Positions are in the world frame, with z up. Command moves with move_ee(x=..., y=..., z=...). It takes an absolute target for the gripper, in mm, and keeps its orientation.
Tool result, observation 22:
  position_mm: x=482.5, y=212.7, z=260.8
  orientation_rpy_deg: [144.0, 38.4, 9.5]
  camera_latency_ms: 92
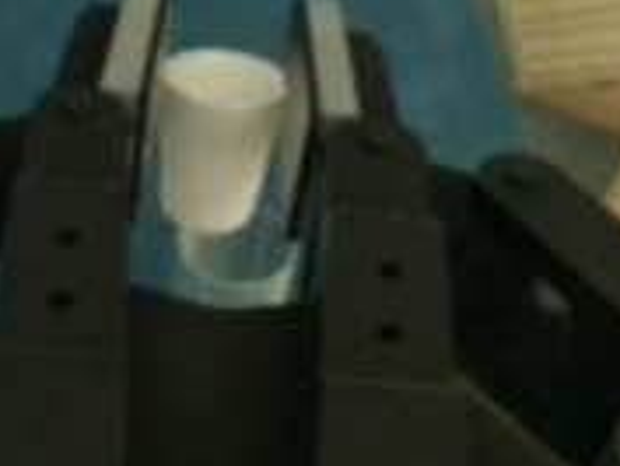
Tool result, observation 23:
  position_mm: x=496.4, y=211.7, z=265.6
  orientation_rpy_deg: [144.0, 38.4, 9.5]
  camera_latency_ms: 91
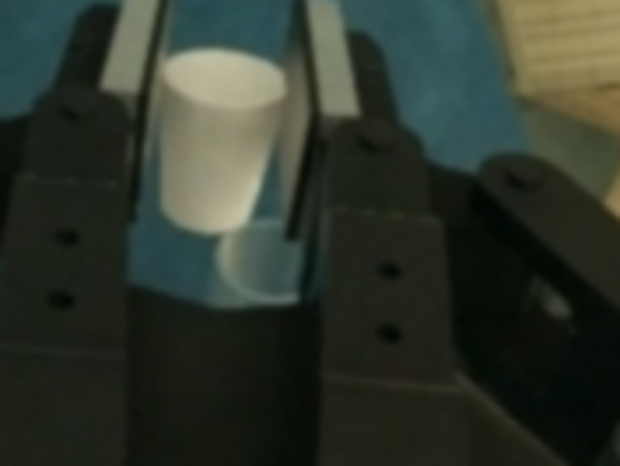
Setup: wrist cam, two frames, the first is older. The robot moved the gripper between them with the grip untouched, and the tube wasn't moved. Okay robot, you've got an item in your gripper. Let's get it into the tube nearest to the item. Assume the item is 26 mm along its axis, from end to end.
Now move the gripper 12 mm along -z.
move_ee(x=496.4, y=211.7, z=253.6)
